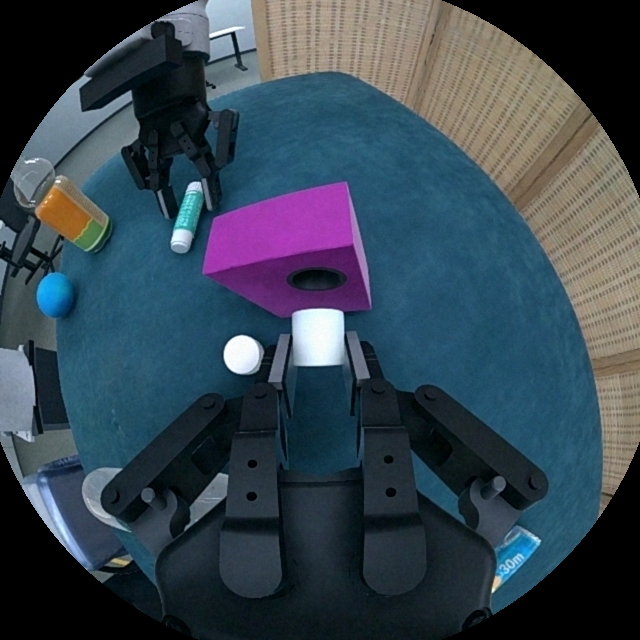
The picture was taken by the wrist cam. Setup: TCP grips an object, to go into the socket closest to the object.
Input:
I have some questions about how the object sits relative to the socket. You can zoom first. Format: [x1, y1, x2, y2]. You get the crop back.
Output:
[240, 250, 390, 400]
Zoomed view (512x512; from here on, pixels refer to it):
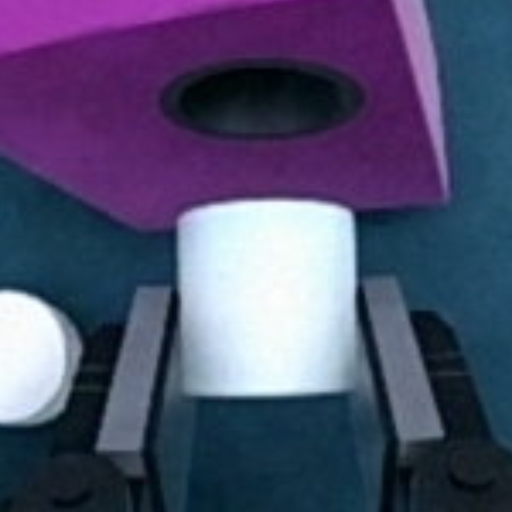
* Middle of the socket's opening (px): (261, 104)
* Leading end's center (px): (265, 218)
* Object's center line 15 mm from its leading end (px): (268, 322)
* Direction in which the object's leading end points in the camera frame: [-0.03, -0.99, 0.17]
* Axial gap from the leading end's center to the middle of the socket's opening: 19 mm
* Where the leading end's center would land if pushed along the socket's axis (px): (263, 99)
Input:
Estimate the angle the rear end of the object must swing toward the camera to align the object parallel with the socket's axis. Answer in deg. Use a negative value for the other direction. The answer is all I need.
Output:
4
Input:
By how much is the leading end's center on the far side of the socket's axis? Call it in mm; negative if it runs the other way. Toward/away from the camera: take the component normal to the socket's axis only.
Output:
-2
